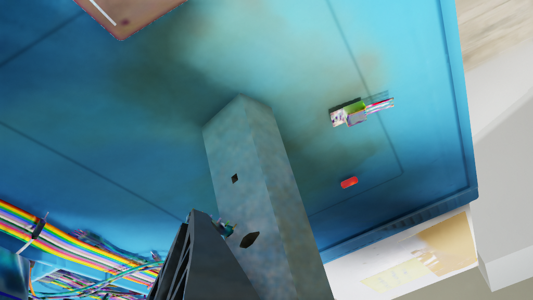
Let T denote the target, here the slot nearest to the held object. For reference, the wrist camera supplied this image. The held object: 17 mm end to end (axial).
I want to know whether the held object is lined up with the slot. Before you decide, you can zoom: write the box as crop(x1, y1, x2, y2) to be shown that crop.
crop(160, 150, 280, 270)
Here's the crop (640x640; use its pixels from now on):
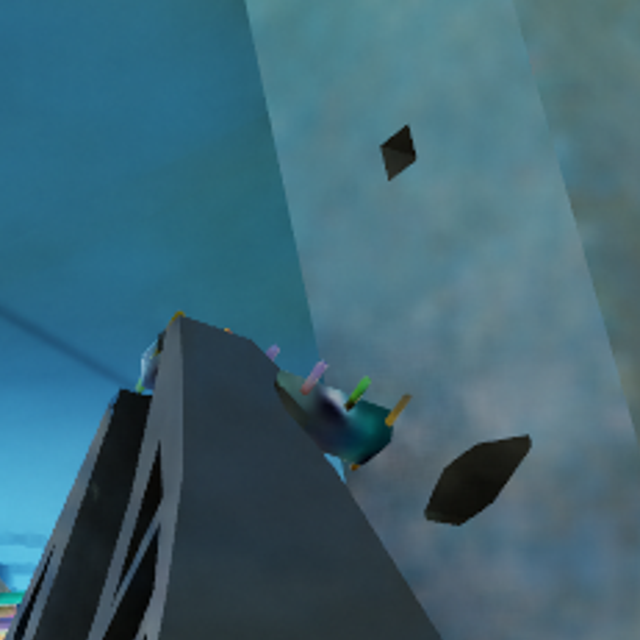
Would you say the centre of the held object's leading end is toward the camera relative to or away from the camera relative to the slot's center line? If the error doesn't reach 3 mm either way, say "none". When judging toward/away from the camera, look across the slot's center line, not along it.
none
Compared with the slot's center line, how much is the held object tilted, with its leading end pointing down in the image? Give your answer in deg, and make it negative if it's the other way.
+8
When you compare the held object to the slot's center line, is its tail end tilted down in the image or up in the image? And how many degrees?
8° up
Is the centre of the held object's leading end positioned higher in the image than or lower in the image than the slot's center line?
higher
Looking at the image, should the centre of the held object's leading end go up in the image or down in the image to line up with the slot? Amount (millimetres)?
1.5 mm down
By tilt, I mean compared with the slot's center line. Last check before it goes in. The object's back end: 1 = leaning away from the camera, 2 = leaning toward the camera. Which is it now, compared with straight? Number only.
1
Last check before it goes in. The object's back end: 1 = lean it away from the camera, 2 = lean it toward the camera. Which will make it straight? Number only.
2
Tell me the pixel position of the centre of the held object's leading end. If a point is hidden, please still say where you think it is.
(393, 437)
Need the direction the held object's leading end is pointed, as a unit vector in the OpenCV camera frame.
[0.80, 0.39, 0.46]
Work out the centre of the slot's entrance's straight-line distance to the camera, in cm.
15.8 cm
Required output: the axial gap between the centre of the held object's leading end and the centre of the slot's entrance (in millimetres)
7.2
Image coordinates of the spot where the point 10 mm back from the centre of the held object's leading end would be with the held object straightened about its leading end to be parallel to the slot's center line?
(269, 412)
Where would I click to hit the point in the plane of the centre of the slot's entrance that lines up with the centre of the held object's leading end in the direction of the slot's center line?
(475, 454)
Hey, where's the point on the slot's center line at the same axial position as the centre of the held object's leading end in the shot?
(394, 463)
